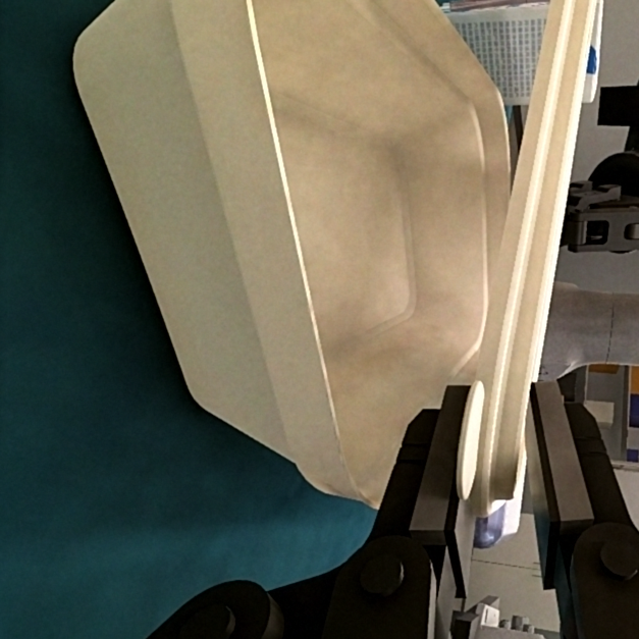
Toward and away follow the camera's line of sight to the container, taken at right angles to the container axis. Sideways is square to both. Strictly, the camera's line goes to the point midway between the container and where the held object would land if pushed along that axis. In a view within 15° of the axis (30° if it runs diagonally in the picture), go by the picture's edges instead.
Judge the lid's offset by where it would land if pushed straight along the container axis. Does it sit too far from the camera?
No.

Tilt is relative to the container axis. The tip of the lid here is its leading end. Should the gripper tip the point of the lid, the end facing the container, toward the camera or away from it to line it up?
Away from it

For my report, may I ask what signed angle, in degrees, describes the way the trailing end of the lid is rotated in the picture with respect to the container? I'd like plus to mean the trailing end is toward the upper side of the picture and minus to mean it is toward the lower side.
-6°

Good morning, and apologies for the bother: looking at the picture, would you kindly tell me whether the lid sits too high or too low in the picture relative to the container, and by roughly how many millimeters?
Too high, by 3 mm
